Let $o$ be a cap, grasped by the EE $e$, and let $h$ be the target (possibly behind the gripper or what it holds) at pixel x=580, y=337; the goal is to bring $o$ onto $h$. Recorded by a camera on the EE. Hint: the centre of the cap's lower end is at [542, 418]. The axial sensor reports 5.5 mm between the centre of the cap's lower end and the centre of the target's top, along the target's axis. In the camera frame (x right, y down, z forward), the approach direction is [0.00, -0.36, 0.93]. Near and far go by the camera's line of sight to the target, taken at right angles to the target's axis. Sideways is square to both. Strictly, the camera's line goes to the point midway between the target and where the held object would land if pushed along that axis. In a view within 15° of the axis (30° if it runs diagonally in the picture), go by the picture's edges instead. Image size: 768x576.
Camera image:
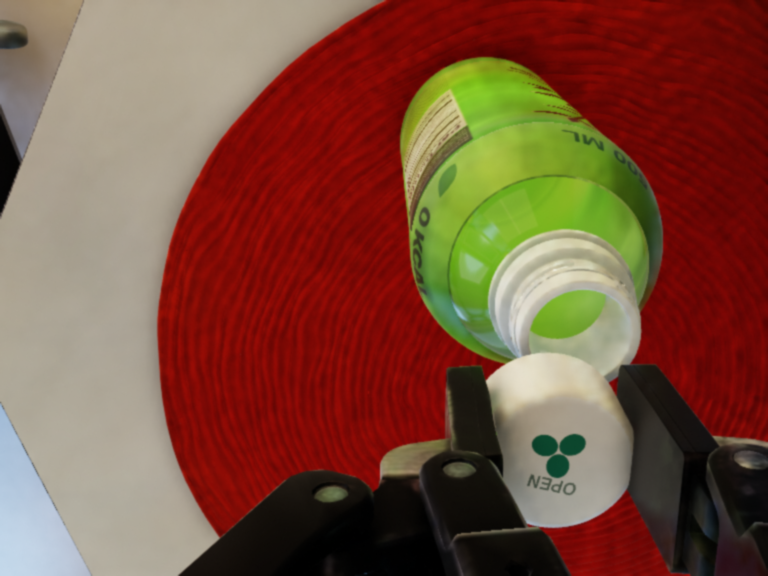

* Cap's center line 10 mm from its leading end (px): [551, 442]
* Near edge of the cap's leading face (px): [516, 355]
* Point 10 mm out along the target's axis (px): [590, 359]
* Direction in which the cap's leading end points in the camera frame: [0.01, -0.33, 0.95]
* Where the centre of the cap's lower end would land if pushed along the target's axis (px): [538, 404]

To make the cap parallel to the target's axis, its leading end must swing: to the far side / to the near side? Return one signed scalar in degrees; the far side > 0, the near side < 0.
-2

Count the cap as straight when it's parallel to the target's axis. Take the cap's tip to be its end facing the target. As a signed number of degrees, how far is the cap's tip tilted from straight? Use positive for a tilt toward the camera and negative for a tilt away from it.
-2°

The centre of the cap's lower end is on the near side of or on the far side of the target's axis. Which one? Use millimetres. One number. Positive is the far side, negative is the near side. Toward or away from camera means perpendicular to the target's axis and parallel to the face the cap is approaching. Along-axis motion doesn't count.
+11.2

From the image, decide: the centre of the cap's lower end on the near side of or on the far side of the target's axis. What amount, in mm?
11.2 mm to the far side

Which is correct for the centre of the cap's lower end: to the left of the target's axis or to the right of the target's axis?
Left
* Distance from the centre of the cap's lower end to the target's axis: 17.2 mm
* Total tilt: 2°
